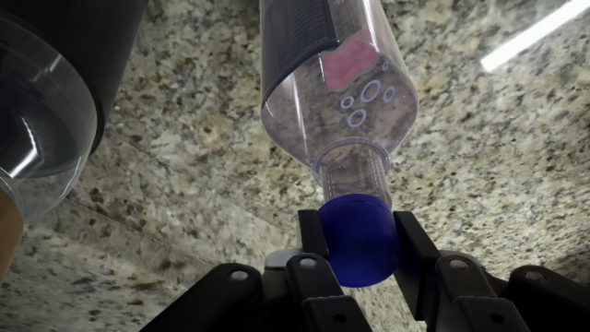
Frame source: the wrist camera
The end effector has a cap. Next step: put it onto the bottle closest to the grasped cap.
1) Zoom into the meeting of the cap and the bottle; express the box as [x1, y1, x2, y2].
[280, 120, 450, 290]
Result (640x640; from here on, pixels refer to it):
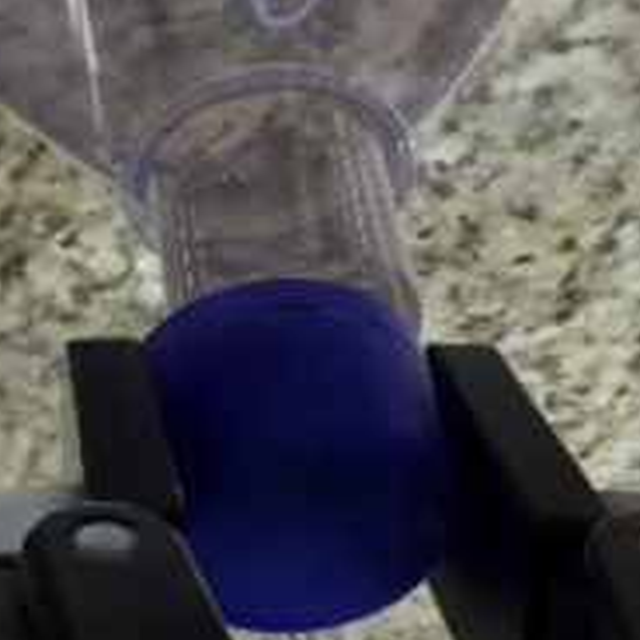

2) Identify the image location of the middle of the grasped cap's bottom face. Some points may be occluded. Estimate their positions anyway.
(272, 388)

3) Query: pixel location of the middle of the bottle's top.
(296, 332)

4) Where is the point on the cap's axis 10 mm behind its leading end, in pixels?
(286, 466)

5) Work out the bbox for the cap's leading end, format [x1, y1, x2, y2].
[120, 276, 426, 489]

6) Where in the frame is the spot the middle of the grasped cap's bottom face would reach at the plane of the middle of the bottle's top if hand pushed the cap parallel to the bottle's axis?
(263, 340)

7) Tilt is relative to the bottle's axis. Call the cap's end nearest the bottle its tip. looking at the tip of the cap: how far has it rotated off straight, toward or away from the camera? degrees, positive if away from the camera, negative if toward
+6.8°

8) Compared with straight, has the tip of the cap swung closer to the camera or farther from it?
farther

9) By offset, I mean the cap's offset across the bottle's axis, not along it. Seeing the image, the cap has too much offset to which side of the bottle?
The left

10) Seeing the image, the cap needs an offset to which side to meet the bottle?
The right

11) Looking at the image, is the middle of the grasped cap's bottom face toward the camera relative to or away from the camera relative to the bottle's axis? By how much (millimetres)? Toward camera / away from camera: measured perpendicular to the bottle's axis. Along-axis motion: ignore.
0 mm

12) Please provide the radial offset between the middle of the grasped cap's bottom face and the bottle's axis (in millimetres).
3
